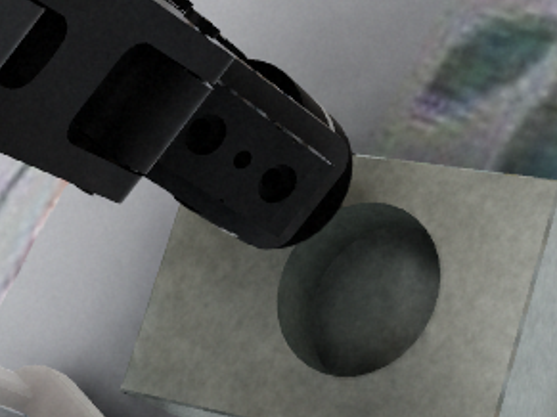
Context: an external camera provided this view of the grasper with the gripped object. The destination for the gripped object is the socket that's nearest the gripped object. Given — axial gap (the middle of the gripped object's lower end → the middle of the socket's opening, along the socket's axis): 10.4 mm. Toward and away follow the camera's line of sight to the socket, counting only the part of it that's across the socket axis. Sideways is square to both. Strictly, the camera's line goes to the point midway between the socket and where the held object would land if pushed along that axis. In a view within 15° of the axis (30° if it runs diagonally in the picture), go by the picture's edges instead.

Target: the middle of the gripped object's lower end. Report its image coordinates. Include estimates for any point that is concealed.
(288, 179)

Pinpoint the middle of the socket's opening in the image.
(356, 288)

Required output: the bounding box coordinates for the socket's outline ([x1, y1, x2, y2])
[277, 202, 439, 376]

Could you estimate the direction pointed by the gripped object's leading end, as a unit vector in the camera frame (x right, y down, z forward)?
[0.40, 0.29, 0.87]

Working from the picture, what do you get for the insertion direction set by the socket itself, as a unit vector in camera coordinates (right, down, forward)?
[0.41, 0.29, 0.86]

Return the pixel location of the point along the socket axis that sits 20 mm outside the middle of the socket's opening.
(301, 251)

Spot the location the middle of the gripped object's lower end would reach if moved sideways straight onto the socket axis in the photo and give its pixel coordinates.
(329, 269)

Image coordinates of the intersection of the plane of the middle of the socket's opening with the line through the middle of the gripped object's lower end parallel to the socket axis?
(316, 200)

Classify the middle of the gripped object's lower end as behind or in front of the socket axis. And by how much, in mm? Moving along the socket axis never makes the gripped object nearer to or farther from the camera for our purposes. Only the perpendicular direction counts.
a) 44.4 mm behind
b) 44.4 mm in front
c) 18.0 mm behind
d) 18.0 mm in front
c

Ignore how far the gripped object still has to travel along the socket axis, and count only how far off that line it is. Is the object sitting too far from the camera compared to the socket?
Yes

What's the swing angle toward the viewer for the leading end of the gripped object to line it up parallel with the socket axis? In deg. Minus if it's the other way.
+1

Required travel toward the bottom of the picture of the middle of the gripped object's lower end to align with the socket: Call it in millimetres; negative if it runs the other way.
+8.6

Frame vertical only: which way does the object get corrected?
Toward the bottom
